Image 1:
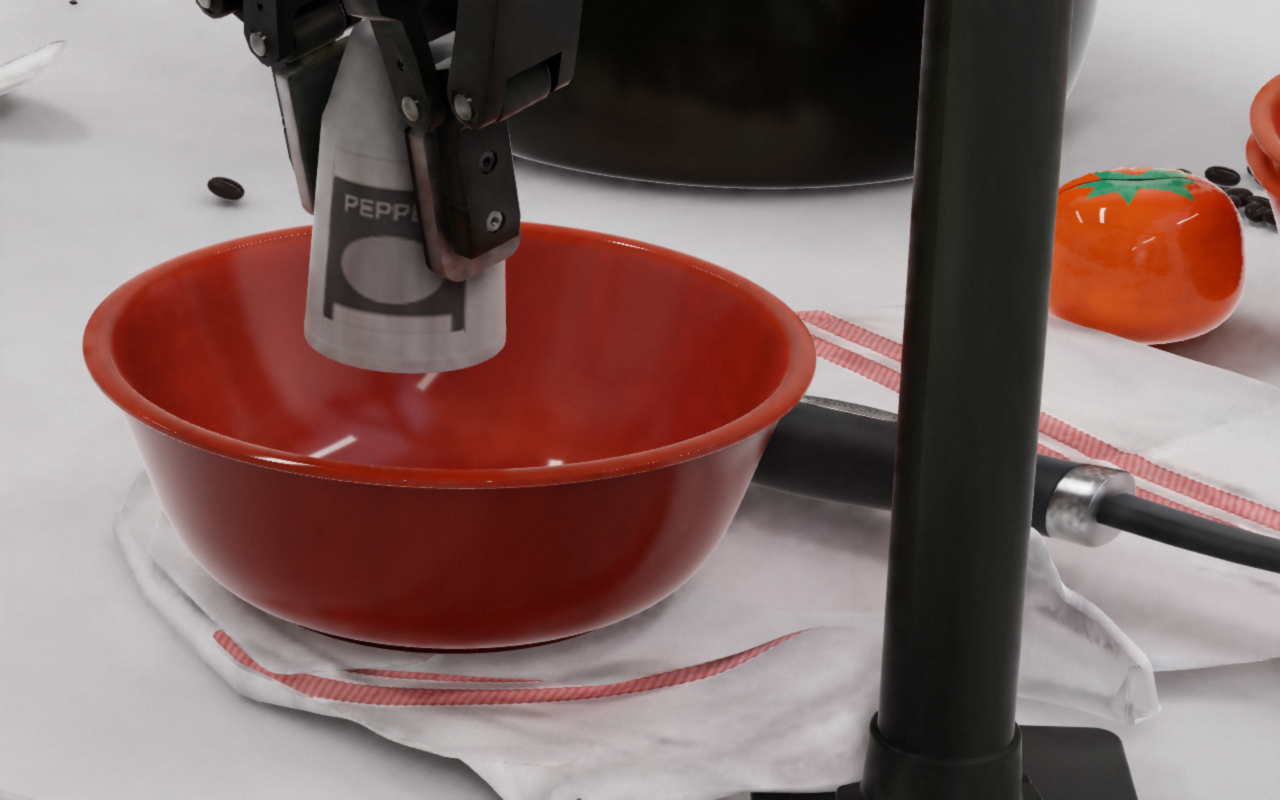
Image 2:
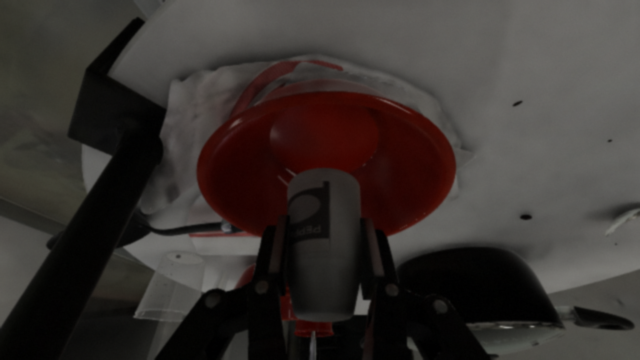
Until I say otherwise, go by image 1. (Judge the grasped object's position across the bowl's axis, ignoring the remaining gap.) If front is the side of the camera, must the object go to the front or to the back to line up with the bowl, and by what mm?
To the back, 11.4 mm.

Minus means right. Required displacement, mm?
-10.3 mm
